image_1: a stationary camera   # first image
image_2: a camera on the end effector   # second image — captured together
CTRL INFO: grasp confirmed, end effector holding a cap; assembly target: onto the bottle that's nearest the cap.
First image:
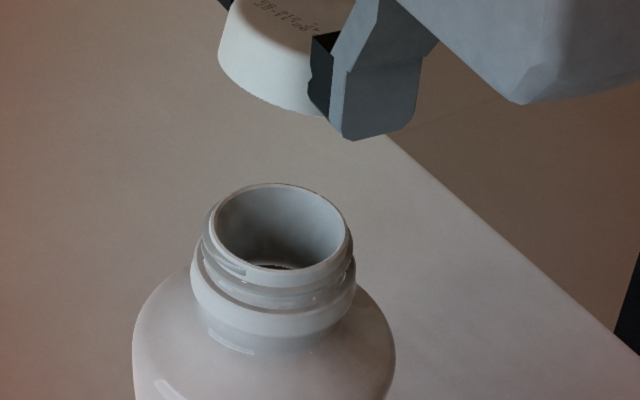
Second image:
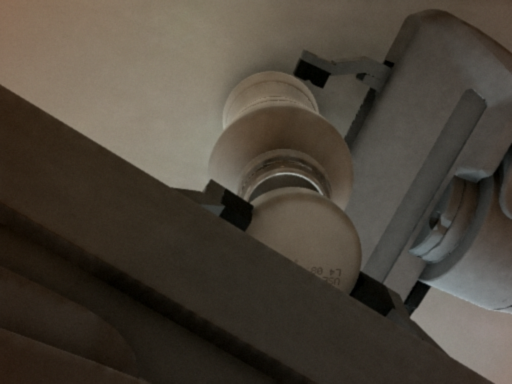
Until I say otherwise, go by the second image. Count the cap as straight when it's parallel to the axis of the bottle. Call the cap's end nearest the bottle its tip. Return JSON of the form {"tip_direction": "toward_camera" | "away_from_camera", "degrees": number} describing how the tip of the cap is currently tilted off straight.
{"tip_direction": "away_from_camera", "degrees": 12}
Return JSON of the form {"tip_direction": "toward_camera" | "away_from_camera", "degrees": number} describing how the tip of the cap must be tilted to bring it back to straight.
{"tip_direction": "toward_camera", "degrees": 12}
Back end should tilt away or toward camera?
away
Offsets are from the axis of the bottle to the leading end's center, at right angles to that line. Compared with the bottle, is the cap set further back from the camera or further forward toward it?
Further forward
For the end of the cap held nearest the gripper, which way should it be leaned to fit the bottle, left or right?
left
